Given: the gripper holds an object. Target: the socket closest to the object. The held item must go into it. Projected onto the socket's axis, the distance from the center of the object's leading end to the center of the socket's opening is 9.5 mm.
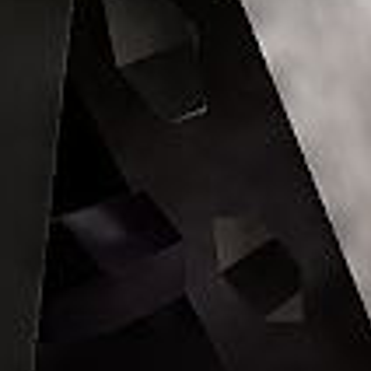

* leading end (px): [147, 245]
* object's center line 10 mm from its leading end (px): [59, 284]
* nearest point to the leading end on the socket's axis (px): [194, 314]
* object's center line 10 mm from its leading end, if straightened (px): [61, 296]
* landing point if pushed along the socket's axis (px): [216, 204]
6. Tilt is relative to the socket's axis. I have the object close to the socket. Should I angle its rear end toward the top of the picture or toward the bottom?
Bottom
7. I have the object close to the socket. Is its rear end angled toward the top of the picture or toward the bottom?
Top
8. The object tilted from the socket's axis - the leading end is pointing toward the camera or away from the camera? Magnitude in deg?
6 degrees away
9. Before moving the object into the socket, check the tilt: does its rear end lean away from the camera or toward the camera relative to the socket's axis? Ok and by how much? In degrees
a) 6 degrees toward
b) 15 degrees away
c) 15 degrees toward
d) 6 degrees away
a
